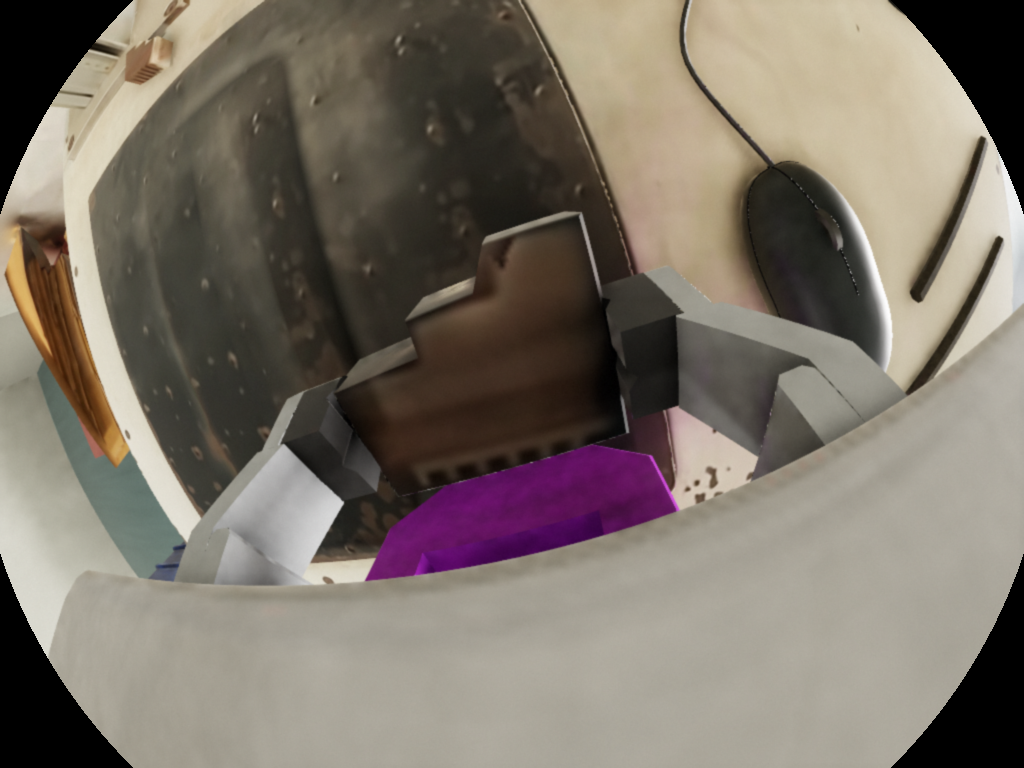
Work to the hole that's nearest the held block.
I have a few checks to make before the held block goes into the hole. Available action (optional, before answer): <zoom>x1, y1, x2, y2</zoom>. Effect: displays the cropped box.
<zoom>340, 100, 860, 620</zoom>
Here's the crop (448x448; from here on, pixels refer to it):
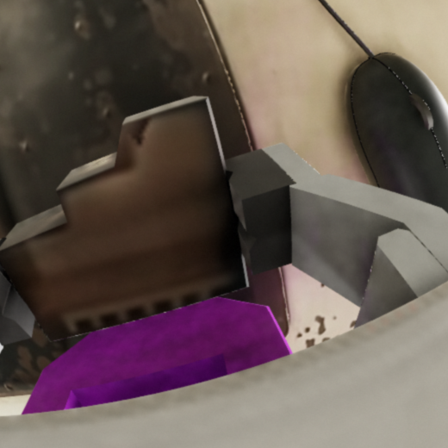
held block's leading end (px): x=143, y=299
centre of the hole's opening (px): x=139, y=395
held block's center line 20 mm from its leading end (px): x=113, y=227
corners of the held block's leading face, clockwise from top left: x=61, y=304, x=231, y=253, x=250, y=288, x=49, y=344
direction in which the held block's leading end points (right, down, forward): [0.32, 0.84, 0.43]
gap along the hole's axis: 27 mm
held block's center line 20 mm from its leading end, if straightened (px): x=110, y=224
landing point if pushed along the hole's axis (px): x=179, y=377
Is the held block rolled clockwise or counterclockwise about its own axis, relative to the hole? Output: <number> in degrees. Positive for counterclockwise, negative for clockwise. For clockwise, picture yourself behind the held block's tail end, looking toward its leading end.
2
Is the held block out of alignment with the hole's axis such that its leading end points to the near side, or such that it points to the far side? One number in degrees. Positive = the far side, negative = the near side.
9
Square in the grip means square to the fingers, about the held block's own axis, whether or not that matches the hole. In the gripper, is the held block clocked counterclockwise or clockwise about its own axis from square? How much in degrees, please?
0°
